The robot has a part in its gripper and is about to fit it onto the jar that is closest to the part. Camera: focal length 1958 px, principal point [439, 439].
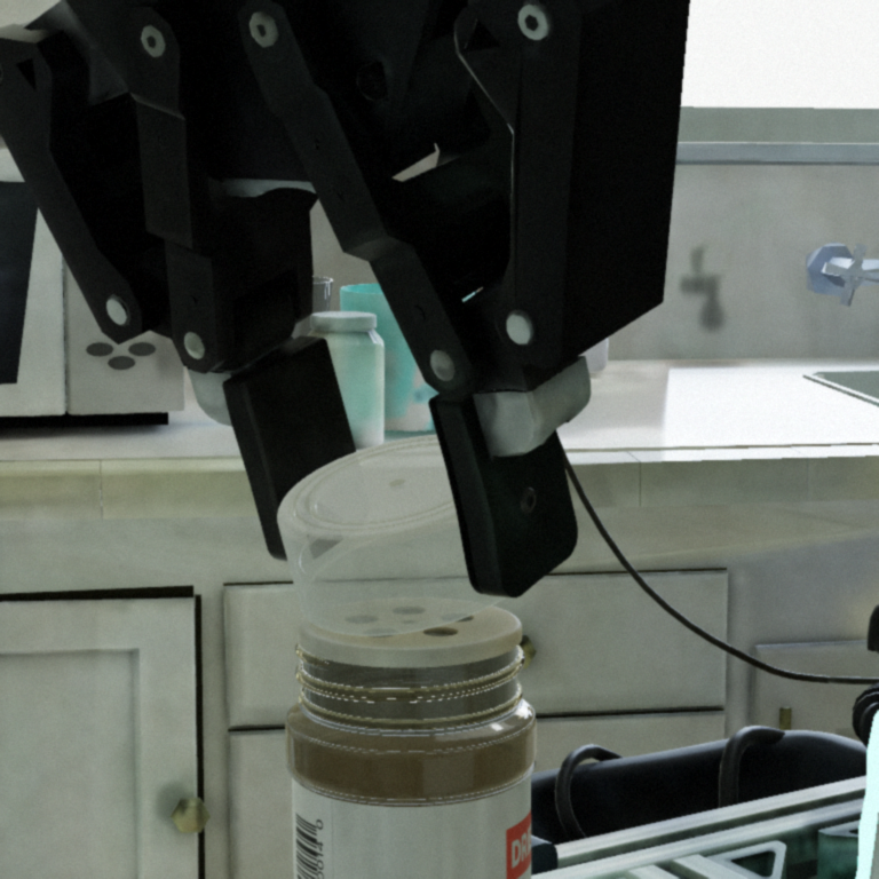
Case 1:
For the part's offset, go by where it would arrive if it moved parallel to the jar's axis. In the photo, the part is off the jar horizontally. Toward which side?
The right side

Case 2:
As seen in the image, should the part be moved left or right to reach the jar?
Left

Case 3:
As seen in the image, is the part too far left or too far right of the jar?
Too far right

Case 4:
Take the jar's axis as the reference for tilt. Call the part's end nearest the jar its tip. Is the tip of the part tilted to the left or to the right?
The tip is tilted to the right.

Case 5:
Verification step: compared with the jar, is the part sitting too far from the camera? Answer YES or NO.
YES

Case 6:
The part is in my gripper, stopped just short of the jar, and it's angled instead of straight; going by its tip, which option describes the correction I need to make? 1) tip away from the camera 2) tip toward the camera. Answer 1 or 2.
2

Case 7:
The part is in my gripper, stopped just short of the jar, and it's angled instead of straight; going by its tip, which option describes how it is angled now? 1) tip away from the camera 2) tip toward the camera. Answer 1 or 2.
1

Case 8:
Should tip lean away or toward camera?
toward
